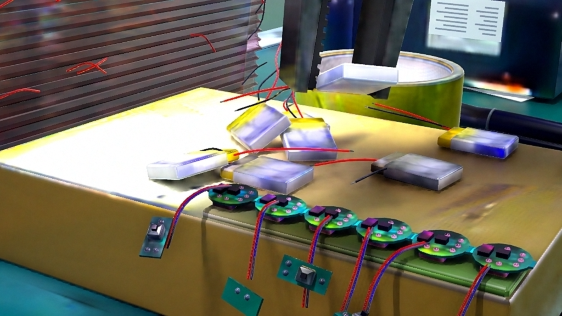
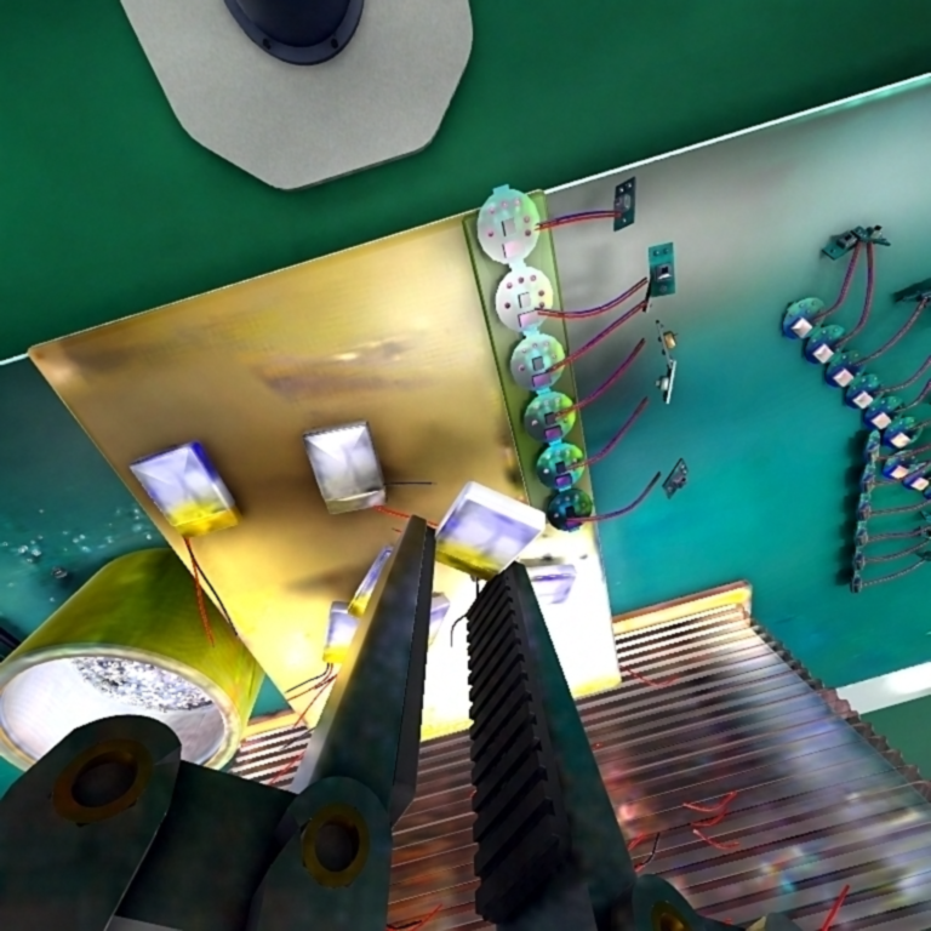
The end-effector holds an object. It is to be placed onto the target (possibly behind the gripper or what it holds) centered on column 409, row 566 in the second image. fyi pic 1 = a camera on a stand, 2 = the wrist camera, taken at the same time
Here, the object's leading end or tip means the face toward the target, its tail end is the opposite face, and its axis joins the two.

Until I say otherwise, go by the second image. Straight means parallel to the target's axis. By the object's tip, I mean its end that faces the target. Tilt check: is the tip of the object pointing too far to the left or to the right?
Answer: right
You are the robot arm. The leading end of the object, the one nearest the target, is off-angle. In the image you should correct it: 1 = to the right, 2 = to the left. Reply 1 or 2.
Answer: 2
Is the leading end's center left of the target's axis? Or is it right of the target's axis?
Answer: Right
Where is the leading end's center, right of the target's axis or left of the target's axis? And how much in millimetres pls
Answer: Right, 22.6 mm
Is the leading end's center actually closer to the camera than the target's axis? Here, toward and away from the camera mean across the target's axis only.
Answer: Yes
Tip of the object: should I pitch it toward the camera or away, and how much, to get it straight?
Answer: Away, 17°
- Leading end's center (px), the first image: (294, 100)
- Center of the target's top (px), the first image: (303, 158)
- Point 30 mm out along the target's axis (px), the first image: (306, 84)
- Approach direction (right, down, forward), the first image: [-0.03, 0.95, 0.32]
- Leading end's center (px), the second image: (479, 584)
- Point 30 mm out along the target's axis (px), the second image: (407, 628)
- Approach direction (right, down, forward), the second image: [-0.11, -0.42, 0.90]
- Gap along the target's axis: 30.6 mm
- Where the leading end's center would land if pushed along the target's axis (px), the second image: (467, 526)
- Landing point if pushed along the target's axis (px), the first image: (292, 180)
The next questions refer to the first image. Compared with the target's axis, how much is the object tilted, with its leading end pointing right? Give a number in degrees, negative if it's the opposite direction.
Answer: 1
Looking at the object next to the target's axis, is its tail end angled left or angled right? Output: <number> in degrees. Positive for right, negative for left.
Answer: -1
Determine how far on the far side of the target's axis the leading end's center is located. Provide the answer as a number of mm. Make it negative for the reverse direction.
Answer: -26.9
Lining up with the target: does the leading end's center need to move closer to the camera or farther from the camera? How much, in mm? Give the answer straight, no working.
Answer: Farther, 26.9 mm
